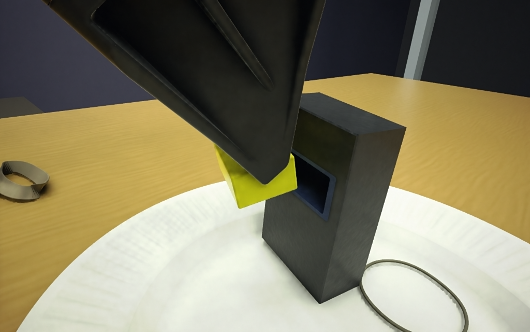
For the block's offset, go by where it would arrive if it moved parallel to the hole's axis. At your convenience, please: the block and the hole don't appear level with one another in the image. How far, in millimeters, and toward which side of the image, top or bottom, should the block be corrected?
Toward the bottom, 12 mm
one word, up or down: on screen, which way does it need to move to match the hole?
down
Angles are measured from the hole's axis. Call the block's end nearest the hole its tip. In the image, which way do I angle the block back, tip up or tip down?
Tip down
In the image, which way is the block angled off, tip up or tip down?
Tip up
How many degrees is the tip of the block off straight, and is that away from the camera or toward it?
17.8°, toward the camera
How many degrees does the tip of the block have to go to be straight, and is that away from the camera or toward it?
17.8°, away from the camera
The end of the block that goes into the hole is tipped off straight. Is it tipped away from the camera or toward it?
toward
